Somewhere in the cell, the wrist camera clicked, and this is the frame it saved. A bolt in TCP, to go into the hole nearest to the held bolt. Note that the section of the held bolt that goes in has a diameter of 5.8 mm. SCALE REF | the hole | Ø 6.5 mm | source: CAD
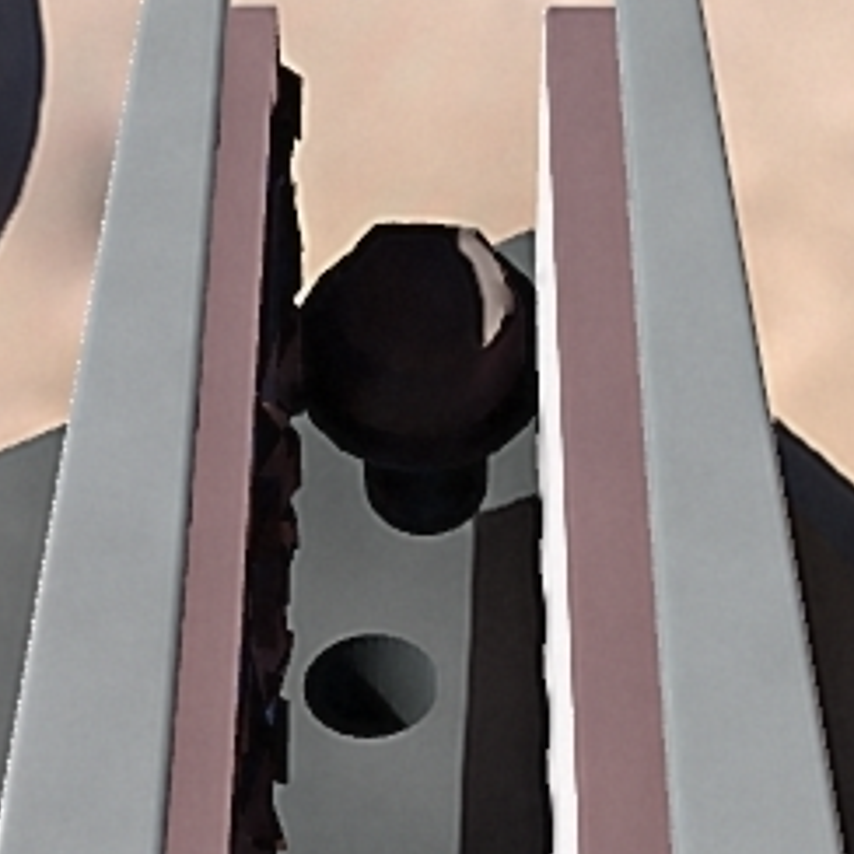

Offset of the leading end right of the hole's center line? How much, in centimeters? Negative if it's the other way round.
0.3
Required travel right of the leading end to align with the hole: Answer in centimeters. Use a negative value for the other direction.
-0.3
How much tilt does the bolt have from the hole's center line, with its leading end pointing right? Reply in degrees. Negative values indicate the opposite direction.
0
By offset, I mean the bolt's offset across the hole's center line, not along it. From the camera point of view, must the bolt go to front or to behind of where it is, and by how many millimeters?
To front, 3 mm
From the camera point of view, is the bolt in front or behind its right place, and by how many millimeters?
Behind, 3 mm
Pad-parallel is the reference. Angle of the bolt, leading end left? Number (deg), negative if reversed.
-1
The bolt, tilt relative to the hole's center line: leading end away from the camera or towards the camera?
Away
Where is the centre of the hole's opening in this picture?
[371, 685]
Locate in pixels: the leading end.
[426, 484]
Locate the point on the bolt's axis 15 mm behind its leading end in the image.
[421, 333]
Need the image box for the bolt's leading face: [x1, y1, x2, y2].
[365, 429, 487, 540]
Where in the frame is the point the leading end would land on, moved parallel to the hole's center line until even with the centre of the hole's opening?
[430, 632]
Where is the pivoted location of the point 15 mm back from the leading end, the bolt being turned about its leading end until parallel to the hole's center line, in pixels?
[420, 246]
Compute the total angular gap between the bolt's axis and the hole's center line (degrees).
19°
